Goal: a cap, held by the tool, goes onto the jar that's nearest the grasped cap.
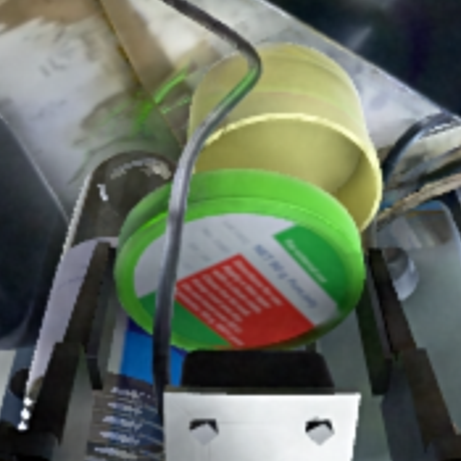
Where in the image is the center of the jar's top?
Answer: [280, 198]

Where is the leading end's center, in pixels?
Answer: [239, 260]

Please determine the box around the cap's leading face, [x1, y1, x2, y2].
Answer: [117, 167, 360, 329]

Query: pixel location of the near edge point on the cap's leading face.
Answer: [233, 167]

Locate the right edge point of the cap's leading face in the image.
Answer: [360, 254]

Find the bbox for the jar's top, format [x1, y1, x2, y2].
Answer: [178, 114, 382, 264]

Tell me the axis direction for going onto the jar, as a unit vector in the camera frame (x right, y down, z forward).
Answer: [0.00, -0.60, 0.80]

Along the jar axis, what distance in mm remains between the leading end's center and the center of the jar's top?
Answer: 22.9 mm

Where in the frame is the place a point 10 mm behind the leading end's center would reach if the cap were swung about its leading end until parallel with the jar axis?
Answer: [238, 286]

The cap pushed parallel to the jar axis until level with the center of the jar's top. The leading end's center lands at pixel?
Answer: [239, 206]

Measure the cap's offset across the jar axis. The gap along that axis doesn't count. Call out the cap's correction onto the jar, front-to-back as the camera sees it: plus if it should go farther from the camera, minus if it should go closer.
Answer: -3.2 mm

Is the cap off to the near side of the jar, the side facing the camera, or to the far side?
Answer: far
